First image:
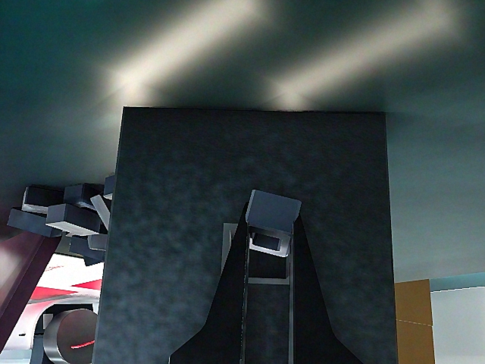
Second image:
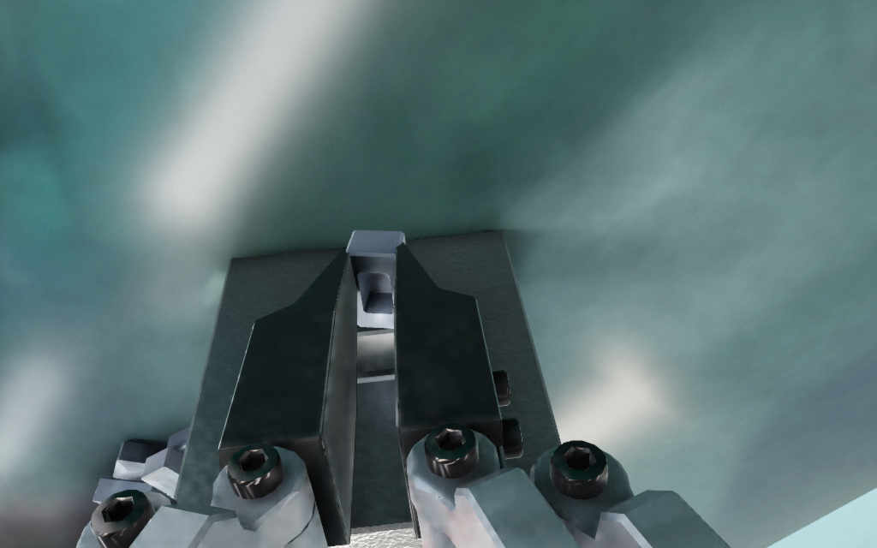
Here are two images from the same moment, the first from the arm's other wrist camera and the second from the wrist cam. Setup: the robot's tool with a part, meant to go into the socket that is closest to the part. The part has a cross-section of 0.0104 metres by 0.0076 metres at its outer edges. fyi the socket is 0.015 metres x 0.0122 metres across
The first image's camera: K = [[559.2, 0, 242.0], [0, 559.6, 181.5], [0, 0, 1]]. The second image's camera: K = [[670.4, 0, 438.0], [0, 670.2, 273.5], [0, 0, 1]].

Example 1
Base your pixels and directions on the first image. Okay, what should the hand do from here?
Roll the part 12 degrees counterclockwise, as seen from its tail end. Shift the part 2.2 mm left and 1.7 mm toward the bottom of the picture. Then slide it straight in.

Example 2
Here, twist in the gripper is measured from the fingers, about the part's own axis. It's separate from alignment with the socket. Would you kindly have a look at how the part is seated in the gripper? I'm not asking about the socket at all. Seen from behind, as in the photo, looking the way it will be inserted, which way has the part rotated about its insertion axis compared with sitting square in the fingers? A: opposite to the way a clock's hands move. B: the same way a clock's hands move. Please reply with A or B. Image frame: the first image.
B
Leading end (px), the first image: [268, 237]
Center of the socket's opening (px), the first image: [258, 253]
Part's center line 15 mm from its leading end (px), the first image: [271, 218]
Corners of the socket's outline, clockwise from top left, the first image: [230, 228], [289, 230], [288, 279], [227, 276]
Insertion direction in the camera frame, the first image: [0.01, 0.34, 0.94]
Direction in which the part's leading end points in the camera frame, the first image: [0.00, 0.36, 0.93]
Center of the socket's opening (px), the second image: [380, 354]
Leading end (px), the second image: [385, 317]
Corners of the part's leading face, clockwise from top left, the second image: [365, 303], [412, 305], [406, 330], [357, 328]
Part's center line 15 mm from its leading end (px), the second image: [377, 261]
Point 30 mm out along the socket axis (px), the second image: [362, 245]
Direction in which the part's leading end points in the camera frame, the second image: [0.06, 0.77, 0.63]
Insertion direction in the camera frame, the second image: [0.06, 0.76, 0.65]
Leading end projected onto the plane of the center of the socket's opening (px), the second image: [390, 347]
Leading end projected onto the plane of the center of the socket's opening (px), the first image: [267, 246]

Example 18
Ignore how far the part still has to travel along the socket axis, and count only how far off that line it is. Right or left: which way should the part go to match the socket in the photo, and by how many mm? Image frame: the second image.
Left, 2.3 mm

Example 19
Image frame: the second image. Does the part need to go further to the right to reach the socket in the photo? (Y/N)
N
